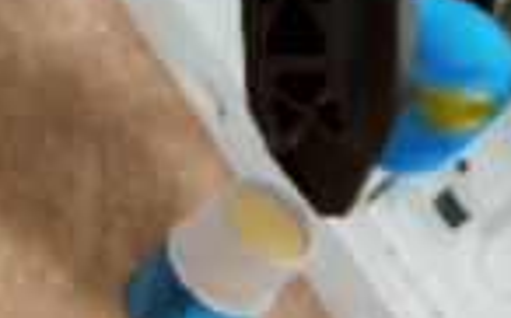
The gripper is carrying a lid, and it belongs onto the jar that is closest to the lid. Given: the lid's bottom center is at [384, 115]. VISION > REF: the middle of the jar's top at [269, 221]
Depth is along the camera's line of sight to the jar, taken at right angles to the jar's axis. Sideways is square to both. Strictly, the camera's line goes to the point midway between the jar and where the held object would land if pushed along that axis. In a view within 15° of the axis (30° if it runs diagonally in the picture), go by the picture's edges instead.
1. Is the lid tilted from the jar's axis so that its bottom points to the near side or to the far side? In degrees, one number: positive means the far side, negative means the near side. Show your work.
If it were straight, the lid would be seen about 63° from end-on
It's seen about 56° from end-on
Its back end leans 63 - 56 = 7° to the near side, so its bottom points to the far side
Answer: 7

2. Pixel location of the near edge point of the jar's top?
[243, 246]

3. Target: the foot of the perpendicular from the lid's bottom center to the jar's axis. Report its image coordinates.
[383, 116]

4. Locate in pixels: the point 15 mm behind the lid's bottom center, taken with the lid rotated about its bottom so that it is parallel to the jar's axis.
[443, 59]

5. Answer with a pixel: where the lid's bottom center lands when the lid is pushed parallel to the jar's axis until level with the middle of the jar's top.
[270, 220]

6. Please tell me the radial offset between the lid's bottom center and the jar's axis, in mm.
0.6 mm
